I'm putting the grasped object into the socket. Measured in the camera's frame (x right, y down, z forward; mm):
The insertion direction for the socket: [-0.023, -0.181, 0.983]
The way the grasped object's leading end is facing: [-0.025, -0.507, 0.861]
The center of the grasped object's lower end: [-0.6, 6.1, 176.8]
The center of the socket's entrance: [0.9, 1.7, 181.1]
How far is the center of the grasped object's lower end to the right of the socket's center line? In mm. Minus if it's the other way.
-1.6

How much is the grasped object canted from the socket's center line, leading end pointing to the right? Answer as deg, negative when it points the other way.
-0.2

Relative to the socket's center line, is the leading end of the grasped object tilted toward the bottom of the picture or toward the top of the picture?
Up

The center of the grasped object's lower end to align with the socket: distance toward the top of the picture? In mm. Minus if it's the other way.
3.5
